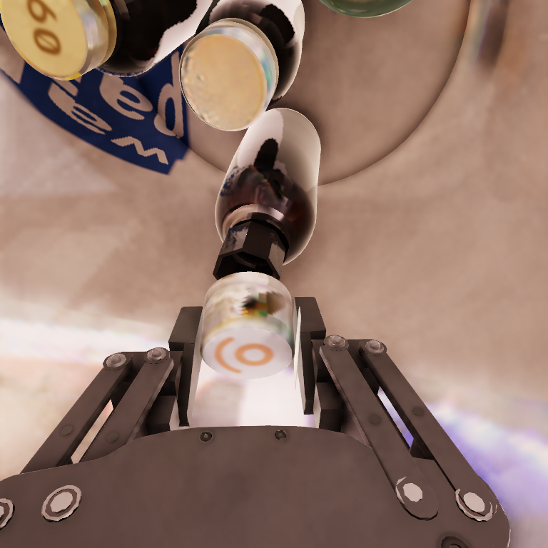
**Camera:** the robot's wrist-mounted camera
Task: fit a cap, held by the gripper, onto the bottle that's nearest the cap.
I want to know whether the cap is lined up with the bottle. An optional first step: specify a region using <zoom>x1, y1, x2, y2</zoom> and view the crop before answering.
<zoom>150, 190, 310, 350</zoom>
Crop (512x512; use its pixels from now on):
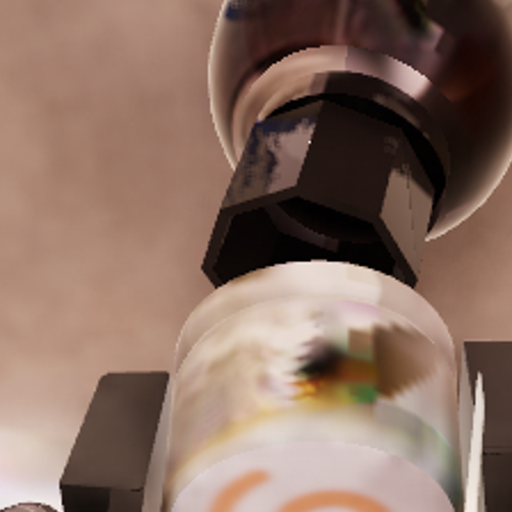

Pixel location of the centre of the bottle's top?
[307, 273]

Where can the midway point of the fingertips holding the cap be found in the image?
[316, 424]

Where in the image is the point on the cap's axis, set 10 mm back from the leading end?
[315, 438]

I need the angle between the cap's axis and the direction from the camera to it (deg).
48.1 degrees

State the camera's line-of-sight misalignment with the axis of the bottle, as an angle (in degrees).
43.8 degrees

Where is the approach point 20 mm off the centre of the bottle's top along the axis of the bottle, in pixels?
[271, 397]

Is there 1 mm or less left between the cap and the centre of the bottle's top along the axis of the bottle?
no

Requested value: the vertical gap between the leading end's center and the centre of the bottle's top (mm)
15 mm

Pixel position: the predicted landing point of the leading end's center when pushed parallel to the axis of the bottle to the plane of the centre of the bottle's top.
[340, 278]

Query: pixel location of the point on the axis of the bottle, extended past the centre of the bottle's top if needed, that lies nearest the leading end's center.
[281, 361]

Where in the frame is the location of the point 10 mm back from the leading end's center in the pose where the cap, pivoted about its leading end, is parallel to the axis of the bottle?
[299, 436]

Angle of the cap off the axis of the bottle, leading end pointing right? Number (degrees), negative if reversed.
-9.8

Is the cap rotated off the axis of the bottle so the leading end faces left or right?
left

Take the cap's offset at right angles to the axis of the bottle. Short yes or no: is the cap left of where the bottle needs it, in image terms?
No
